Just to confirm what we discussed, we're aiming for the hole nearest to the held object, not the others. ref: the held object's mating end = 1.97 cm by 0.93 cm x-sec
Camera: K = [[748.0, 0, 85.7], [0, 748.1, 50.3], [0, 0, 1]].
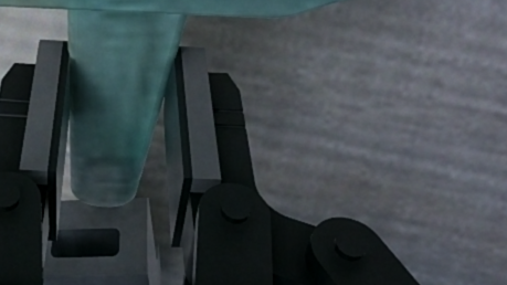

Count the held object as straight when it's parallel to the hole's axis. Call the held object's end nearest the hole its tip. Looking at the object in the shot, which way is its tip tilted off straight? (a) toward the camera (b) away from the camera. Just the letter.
b
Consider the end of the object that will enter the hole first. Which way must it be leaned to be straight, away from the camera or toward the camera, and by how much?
Toward the camera, 14°
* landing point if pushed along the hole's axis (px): [112, 248]
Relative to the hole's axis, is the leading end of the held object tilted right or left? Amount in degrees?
left, 8°
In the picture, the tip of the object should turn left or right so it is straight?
right
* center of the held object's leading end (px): [102, 194]
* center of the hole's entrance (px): [85, 242]
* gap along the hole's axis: 24.4 mm
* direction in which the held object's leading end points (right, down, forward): [-0.04, 0.64, 0.77]
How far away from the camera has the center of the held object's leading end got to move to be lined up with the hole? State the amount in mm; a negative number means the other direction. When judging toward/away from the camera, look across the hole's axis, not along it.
4.0
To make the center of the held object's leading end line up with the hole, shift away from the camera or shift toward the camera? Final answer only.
away
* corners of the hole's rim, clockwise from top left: [53, 229], [120, 227], [119, 256], [49, 258]
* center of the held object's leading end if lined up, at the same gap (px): [73, 189]
